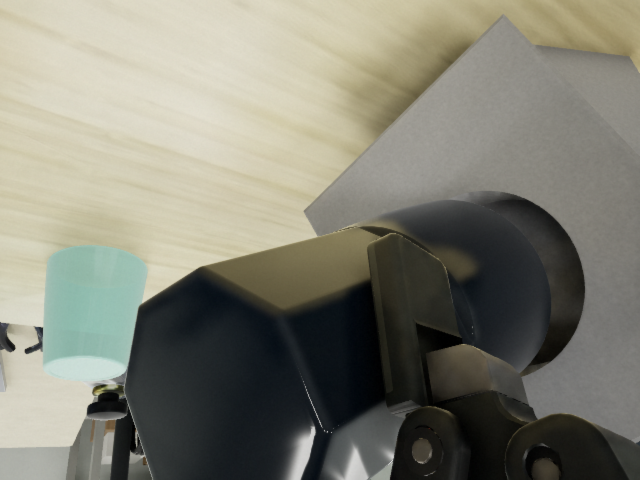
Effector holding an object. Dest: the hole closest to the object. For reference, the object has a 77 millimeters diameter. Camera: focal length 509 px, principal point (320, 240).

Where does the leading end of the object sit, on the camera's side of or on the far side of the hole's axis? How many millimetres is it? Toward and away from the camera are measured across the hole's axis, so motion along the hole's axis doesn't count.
7.7 mm to the far side
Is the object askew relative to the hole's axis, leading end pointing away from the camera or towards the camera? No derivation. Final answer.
away
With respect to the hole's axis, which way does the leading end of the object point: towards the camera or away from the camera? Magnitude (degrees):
2° away
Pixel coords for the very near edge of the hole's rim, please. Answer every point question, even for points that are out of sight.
(583, 272)
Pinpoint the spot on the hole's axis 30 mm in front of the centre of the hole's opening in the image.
(451, 287)
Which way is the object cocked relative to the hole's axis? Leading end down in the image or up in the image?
up
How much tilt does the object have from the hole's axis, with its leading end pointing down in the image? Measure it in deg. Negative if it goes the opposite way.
-7
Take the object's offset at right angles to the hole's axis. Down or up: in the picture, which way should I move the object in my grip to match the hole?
up
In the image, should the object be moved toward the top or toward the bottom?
Top
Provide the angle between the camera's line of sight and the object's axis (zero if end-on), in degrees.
22
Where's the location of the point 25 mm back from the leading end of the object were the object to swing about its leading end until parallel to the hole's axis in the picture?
(420, 299)
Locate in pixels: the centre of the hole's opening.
(480, 284)
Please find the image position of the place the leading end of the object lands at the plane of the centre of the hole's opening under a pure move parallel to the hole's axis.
(463, 293)
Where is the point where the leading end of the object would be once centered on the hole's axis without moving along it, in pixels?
(465, 286)
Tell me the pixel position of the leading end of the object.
(448, 295)
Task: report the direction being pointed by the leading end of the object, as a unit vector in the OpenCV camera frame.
[0.56, -0.07, 0.83]
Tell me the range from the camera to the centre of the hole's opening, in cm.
22.5 cm
